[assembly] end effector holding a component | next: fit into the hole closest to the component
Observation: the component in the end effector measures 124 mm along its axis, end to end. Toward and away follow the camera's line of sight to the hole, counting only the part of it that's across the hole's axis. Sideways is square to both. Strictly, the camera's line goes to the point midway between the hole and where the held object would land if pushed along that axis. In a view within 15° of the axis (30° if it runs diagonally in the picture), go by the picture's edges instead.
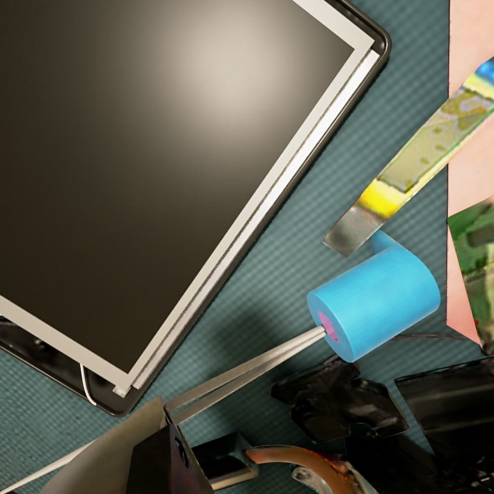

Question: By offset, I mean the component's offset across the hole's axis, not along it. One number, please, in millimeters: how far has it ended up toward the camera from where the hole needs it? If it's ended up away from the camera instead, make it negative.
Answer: +4.8 mm
